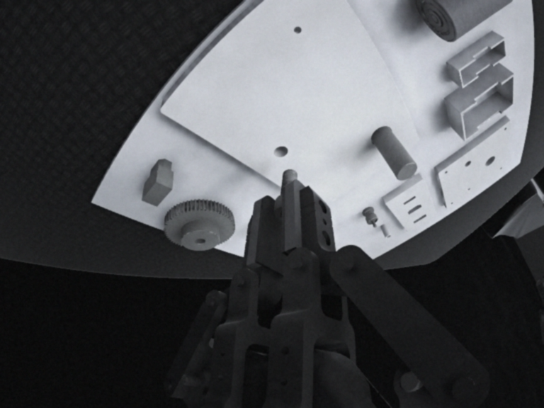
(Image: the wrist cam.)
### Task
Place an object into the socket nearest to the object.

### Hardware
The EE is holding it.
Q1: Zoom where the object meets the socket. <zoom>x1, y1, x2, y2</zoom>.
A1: <zoom>230, 110, 330, 210</zoom>
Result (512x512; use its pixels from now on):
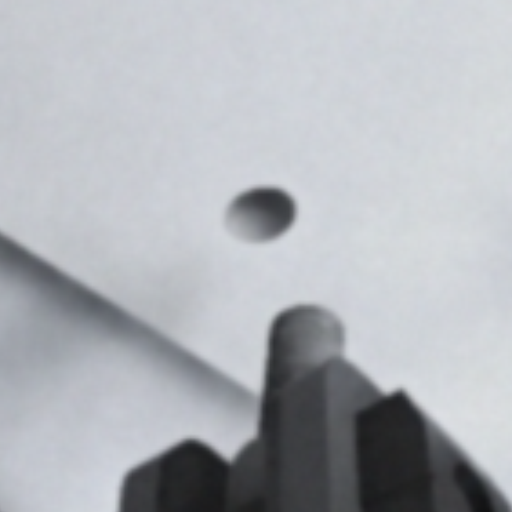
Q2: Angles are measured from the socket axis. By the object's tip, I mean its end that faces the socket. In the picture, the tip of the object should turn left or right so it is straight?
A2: left
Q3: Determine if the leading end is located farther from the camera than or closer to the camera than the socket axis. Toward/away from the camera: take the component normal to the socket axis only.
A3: closer
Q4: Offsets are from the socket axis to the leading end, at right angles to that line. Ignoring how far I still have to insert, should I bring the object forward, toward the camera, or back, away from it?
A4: I should bring it back.
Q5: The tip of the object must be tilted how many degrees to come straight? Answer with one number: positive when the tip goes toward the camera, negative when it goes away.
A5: +8°
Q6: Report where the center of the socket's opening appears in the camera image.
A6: (259, 216)
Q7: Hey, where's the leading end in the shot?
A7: (307, 331)
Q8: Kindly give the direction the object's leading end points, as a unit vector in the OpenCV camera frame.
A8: [0.11, -0.76, 0.64]
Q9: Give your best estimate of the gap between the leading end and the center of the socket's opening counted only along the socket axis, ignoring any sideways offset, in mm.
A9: 25.3
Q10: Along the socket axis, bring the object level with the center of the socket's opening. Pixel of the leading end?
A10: (256, 182)
